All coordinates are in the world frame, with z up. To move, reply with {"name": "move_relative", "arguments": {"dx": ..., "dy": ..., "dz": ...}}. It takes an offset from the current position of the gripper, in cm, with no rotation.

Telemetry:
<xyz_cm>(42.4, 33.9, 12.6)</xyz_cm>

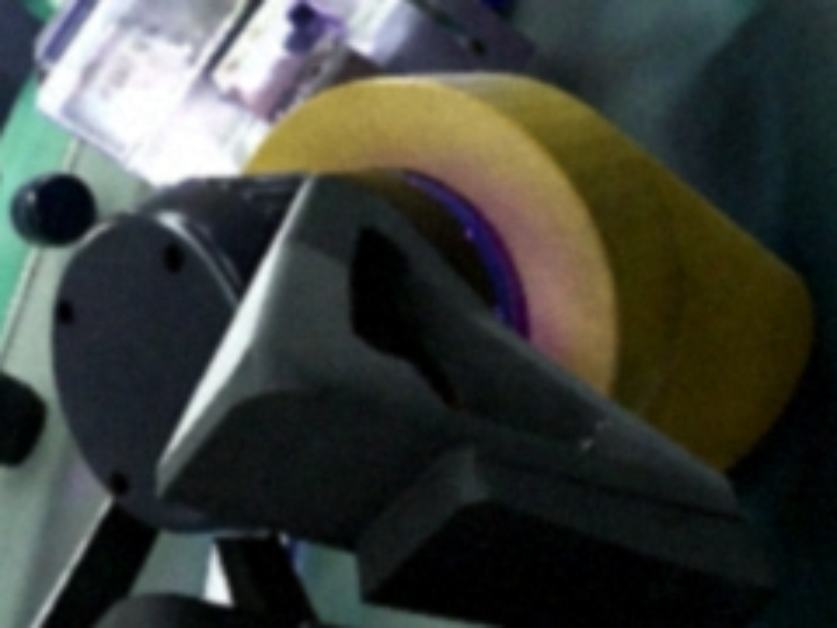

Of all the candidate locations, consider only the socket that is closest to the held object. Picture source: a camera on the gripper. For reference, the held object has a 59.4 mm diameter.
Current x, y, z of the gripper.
(42.4, 33.9, 12.6)

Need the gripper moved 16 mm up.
{"name": "move_relative", "arguments": {"dx": 0.0, "dy": 0.0, "dz": 1.6}}
